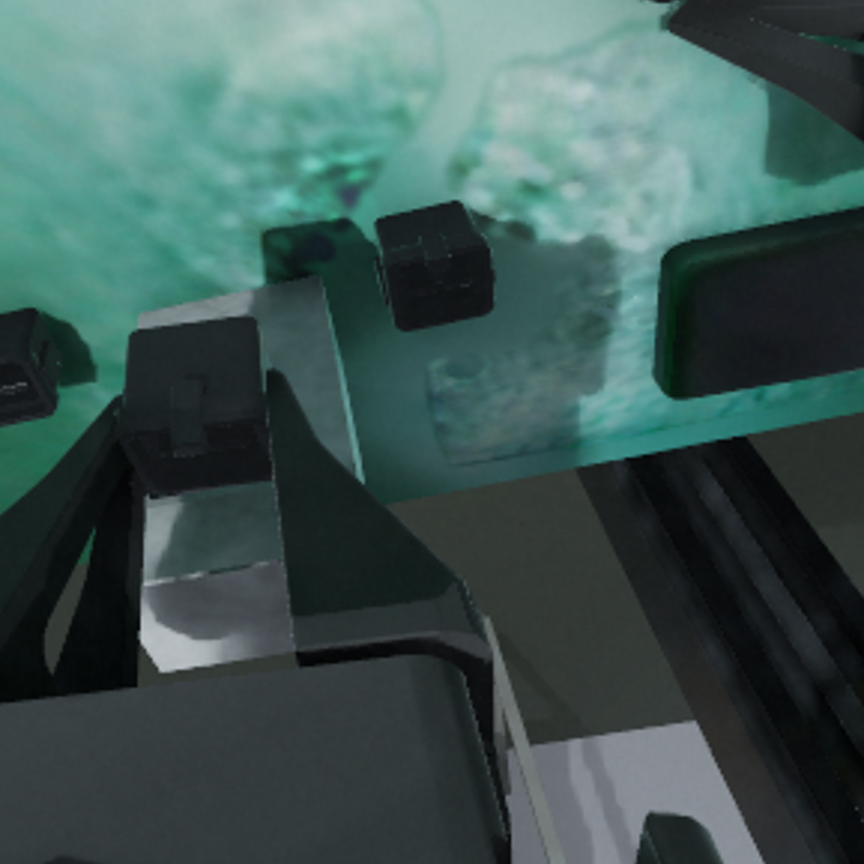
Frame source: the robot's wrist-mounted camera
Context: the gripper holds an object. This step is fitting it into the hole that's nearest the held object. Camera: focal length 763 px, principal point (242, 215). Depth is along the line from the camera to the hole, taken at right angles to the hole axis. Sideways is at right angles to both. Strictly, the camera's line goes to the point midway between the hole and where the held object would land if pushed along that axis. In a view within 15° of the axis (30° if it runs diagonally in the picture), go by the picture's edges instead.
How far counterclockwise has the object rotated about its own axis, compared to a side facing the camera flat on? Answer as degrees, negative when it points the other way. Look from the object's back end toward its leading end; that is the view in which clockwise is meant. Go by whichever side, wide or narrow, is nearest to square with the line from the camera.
-21
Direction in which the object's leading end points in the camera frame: [0.17, 0.66, 0.73]
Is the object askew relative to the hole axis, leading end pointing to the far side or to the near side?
Far side
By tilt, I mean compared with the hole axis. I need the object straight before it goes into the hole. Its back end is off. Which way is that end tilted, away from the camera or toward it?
Toward the camera.
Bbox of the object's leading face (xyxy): [153, 385, 284, 494]
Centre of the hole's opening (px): (207, 449)
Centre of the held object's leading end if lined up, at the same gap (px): (178, 380)
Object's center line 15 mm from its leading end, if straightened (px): (198, 392)
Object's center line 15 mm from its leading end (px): (202, 404)
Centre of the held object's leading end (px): (217, 437)
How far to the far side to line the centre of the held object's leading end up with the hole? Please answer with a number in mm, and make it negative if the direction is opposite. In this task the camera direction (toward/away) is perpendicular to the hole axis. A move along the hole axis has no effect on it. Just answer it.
+21
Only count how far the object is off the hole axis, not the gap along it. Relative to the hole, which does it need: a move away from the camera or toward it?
away
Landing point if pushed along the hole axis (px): (246, 507)
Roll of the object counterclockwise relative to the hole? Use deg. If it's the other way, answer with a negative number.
-2
